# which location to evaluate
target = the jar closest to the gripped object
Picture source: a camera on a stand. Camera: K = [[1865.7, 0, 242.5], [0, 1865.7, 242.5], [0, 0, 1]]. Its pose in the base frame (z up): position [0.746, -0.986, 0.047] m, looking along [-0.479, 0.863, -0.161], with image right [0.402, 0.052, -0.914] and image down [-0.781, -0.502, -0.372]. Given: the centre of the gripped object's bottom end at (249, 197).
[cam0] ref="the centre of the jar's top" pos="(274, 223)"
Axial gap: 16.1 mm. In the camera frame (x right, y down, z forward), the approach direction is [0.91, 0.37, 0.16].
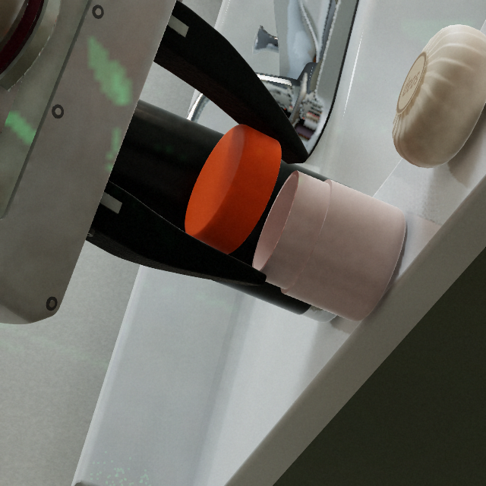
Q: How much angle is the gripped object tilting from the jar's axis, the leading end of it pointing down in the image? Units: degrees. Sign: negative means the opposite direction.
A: +2.9

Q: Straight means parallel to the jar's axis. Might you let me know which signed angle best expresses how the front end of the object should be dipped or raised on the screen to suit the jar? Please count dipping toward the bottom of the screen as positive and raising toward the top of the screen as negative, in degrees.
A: -2.9°

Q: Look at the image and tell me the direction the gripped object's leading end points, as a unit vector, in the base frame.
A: [-0.11, 0.11, -0.99]

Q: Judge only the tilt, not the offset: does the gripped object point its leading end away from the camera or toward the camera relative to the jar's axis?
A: away

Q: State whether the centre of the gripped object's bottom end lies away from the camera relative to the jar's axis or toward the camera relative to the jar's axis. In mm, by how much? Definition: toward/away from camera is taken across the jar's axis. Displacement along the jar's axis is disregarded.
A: Unclear from this view: somewhere between 15.0 mm toward and 4.0 mm toward. I'd look again from closer, or from another side.

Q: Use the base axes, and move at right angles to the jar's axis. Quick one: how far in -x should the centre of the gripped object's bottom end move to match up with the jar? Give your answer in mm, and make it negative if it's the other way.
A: +9.0
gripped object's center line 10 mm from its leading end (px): (229, 187)
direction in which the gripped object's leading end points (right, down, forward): [0.86, 0.40, 0.30]
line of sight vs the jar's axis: 80.0°
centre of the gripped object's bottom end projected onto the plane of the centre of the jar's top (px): (283, 211)
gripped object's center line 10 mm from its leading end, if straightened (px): (228, 188)
